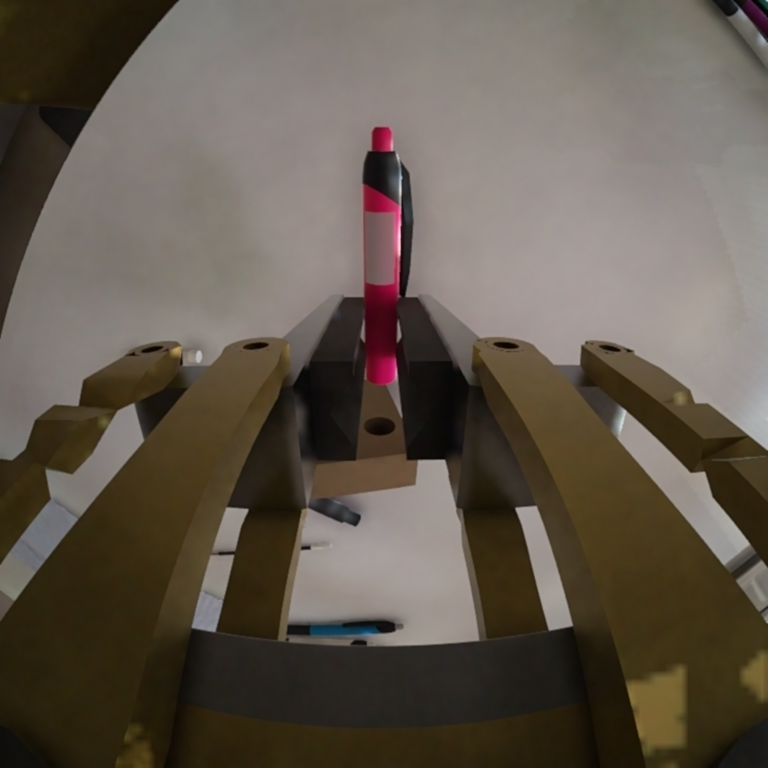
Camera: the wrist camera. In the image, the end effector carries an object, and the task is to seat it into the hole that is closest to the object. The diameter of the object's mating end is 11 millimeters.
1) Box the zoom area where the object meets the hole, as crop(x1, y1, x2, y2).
crop(280, 270, 480, 470)
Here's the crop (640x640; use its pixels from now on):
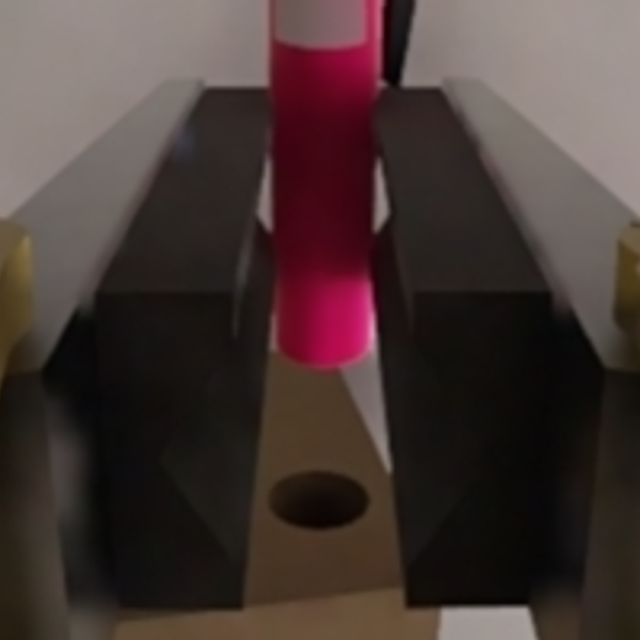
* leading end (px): (323, 338)
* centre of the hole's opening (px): (318, 499)
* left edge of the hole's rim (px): (266, 498)
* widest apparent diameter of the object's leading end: 98 px
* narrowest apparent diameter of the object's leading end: 55 px
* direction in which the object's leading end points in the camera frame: [-0.01, 0.81, 0.59]
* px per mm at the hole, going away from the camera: 4.8
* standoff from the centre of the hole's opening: 22.3 mm
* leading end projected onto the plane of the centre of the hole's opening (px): (319, 500)

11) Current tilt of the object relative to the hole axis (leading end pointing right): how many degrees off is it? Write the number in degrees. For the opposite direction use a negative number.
1

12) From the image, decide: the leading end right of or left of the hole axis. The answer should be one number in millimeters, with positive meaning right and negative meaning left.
0.2

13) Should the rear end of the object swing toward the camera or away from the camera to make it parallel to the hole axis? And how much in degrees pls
7 degrees away

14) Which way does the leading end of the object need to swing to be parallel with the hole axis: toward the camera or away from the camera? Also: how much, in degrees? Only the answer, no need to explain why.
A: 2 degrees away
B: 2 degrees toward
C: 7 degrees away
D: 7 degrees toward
D
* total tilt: 7 degrees
